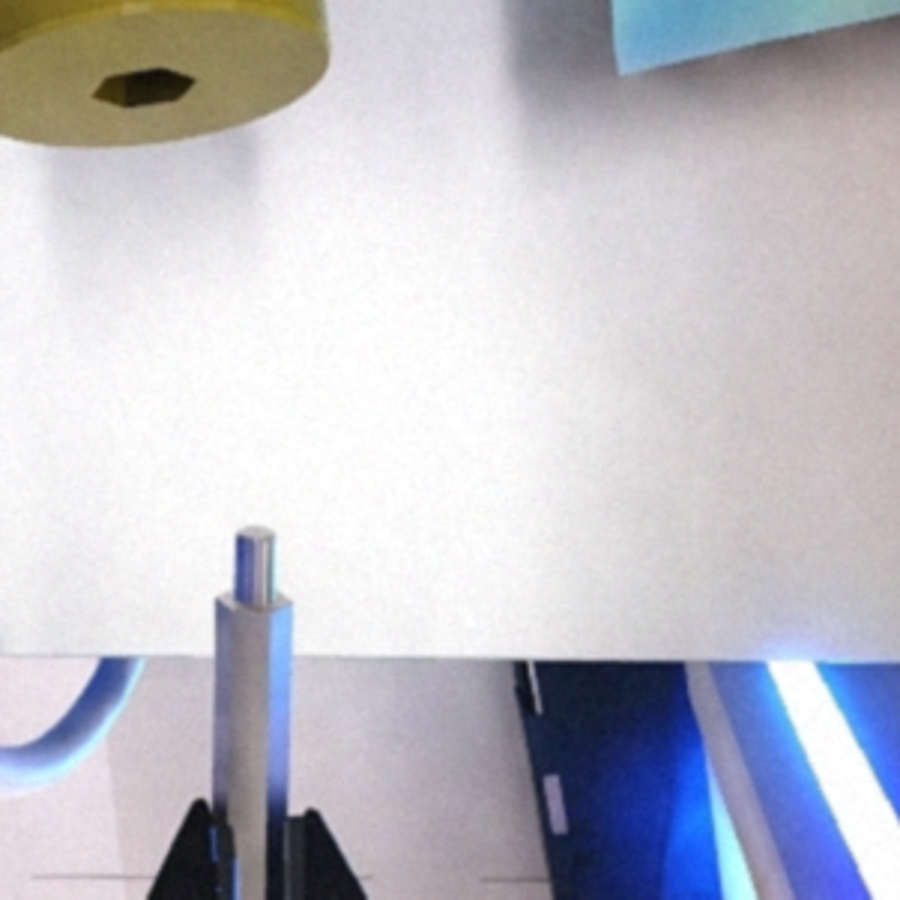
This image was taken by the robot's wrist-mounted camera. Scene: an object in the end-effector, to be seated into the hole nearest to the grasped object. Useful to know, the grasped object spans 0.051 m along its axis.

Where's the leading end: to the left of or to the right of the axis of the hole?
Right
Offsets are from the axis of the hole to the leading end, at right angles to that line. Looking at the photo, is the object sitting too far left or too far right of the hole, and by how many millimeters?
Too far right, 4.5 mm
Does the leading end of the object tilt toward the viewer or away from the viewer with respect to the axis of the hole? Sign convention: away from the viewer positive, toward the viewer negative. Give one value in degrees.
-16
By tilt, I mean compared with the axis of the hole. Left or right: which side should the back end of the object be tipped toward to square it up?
Right
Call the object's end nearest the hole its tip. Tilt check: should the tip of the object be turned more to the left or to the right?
left
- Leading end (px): (255, 530)
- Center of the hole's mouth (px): (143, 88)
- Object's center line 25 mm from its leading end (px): (248, 859)
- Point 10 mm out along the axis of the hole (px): (157, 213)
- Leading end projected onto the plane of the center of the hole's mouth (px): (201, 77)
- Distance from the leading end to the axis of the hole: 4.6 mm
